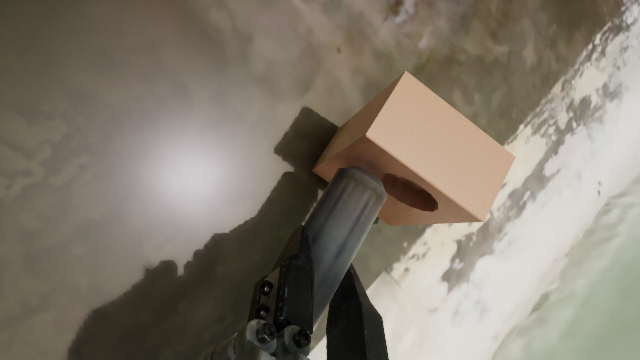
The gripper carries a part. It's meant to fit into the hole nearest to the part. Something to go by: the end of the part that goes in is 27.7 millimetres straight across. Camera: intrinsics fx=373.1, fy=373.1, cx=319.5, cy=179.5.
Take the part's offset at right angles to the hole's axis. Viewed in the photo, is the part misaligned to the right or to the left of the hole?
Left
